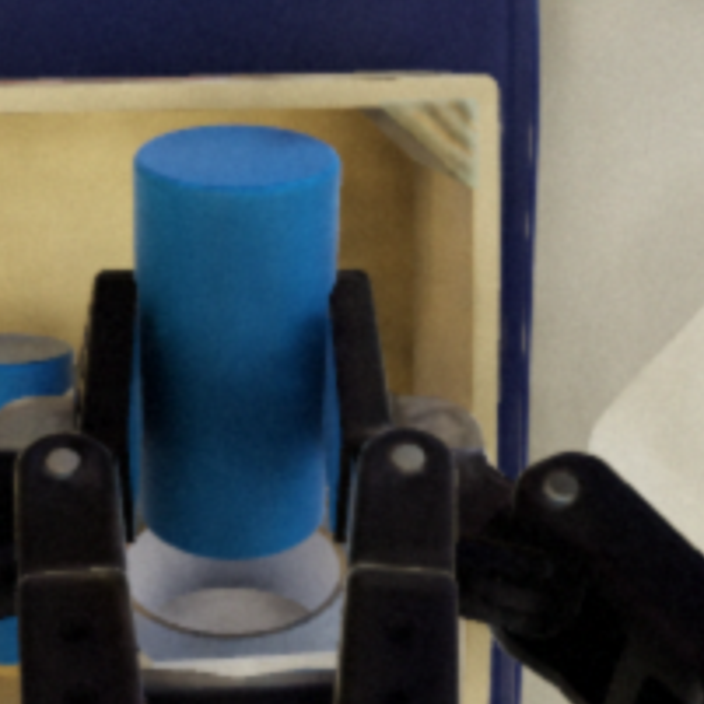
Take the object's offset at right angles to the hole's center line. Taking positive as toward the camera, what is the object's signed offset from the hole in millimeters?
-3.5 mm
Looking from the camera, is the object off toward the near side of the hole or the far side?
Far side
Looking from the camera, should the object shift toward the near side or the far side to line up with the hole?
Near side
